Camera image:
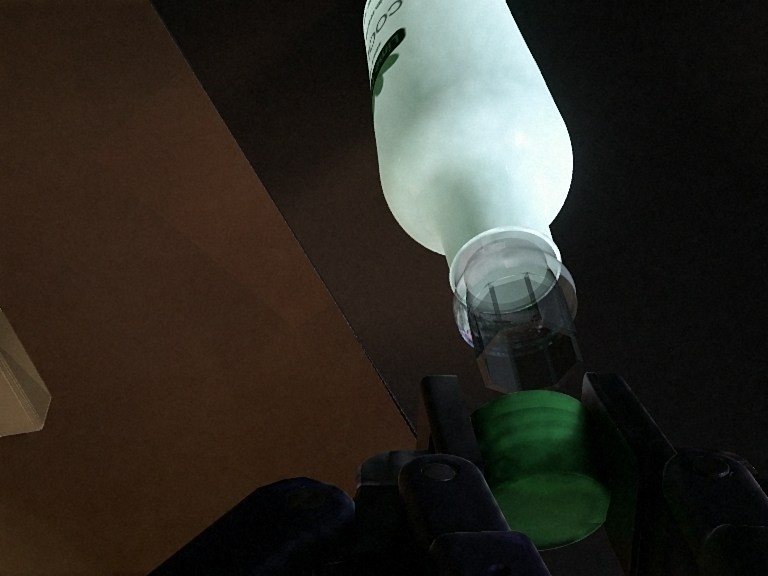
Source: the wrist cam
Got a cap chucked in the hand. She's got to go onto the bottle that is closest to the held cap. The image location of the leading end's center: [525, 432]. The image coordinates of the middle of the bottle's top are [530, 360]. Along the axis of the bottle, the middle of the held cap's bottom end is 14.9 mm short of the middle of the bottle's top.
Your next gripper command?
Swing the cap's rear end 2.6° to the right and 3.3° nearer to the camera, pivoting on its leading end. Move the cap 4.3 mm to the right and 2.5 mm nearer to the camera. Then slide it straight on.
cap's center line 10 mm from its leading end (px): [534, 478]
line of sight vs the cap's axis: 53.9°
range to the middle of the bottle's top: 17.8 cm
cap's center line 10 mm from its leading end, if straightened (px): [536, 475]
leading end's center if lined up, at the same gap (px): [546, 417]
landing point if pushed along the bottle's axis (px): [511, 374]
